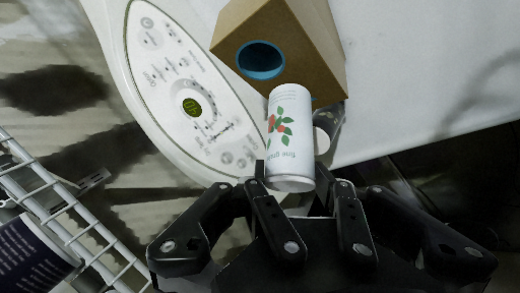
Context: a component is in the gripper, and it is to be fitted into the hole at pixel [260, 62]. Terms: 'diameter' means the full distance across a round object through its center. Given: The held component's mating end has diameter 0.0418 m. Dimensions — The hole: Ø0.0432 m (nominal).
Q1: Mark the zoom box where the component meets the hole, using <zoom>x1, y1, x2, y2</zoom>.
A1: <zoom>160, 30, 410, 280</zoom>
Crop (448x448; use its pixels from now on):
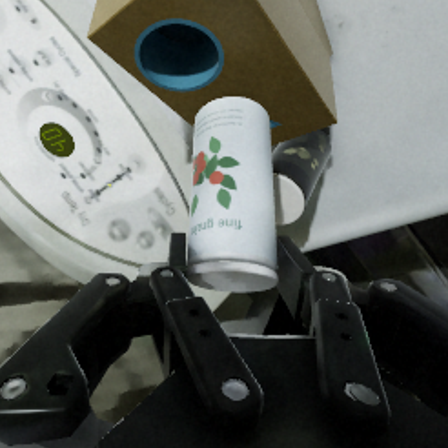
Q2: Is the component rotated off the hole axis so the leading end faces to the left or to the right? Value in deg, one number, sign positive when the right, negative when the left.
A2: -0.5
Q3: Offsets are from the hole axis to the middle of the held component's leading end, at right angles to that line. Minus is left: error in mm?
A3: 31.3 mm
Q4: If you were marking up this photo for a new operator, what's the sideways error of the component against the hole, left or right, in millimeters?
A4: Right, 31.3 mm
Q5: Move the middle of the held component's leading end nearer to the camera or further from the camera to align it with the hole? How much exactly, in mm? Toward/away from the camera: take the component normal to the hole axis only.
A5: nearer, 19.9 mm
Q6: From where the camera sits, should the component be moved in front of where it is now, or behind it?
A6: in front
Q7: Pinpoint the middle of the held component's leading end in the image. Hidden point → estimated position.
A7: (231, 120)
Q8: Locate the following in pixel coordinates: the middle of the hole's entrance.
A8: (178, 59)
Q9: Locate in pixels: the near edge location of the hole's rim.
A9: (178, 23)
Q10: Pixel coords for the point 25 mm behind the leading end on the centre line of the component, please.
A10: (230, 158)
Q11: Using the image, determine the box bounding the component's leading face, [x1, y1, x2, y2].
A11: [195, 95, 268, 142]
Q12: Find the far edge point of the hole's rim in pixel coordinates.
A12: (179, 88)
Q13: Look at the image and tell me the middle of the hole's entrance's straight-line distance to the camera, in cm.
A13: 21.0 cm
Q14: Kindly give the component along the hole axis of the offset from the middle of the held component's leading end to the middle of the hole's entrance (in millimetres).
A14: 23.3 mm
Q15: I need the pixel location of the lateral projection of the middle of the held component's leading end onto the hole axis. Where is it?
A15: (175, 92)
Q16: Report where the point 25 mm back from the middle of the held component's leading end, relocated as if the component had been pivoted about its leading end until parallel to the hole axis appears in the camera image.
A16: (230, 158)
